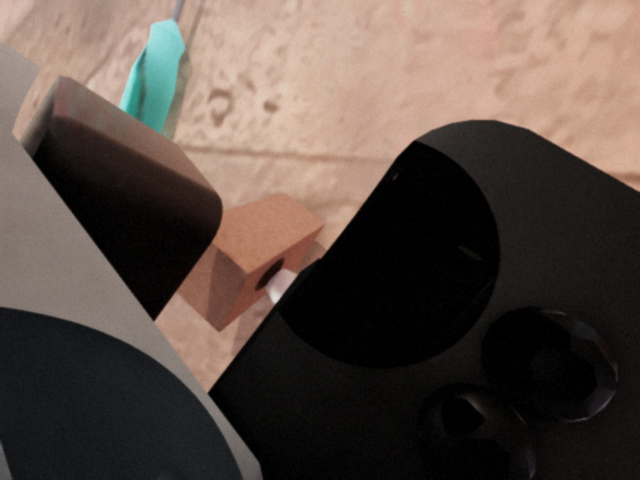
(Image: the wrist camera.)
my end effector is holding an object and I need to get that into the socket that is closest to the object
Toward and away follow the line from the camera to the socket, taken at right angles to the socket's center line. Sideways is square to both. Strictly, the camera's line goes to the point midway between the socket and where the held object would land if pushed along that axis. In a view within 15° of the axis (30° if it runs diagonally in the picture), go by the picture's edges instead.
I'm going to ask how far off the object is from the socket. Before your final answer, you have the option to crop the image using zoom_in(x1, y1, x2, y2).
zoom_in(210, 240, 310, 340)
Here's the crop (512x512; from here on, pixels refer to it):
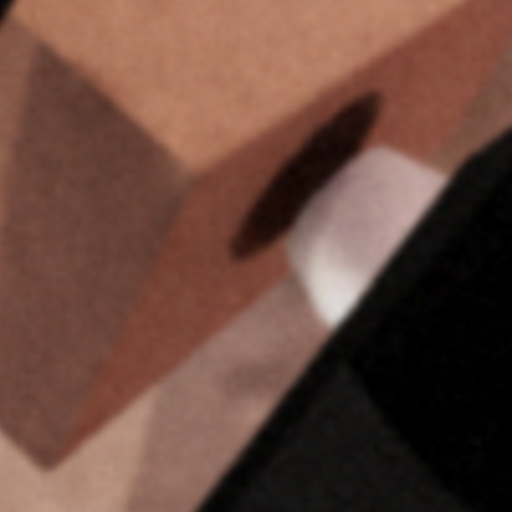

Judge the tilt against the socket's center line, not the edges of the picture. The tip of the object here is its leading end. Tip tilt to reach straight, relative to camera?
7.1° toward the camera.

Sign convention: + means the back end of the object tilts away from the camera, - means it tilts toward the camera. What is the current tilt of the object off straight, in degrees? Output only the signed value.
-7.1

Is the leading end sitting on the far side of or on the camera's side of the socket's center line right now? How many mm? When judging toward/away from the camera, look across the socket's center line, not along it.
Unclear from this view: somewhere between 9 mm to the camera's side and 1 mm to the far side. A closer look or another angle would help.
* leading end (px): [339, 202]
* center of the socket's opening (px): [308, 176]
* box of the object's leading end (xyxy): [282, 143, 393, 261]
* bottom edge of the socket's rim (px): [232, 264]
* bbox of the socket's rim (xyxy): [229, 91, 381, 262]
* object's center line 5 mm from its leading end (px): [375, 236]
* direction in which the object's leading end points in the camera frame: [-0.75, -0.60, 0.28]
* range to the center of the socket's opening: 12.4 cm
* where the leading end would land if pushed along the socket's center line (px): [308, 176]
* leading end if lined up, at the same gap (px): [339, 203]
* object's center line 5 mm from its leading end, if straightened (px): [378, 235]
